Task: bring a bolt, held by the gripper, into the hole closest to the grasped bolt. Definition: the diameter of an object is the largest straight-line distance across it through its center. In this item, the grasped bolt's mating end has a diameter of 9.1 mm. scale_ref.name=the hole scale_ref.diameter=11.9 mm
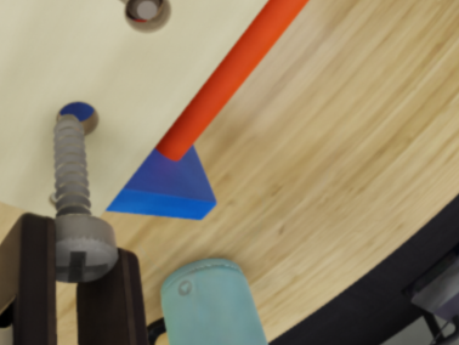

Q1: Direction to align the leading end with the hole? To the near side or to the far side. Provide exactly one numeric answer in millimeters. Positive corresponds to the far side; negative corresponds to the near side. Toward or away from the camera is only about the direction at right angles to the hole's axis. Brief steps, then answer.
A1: Leading end at (67, 120), hole at (77, 119)
Gap along the axis ≈ 2.8 mm
Pushed straight in, it lands at (67, 116)
Its miss has a component of 4.5 px to the near side
Scale that way ≈ 2.72 px/mm
Offset = 4.5 / 2.72 = 1.7 mm
So: 1.7
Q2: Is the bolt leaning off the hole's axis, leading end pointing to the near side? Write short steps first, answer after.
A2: If it were straight, the bolt would be seen about 32° from end-on
It's seen about 42° from end-on
Its tail end leans 42 - 32 = 10° to the far side, so its leading end points to the near side
So: Yes
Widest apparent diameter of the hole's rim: 39 px
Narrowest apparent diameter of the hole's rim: 33 px
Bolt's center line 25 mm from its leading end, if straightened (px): (70, 172)
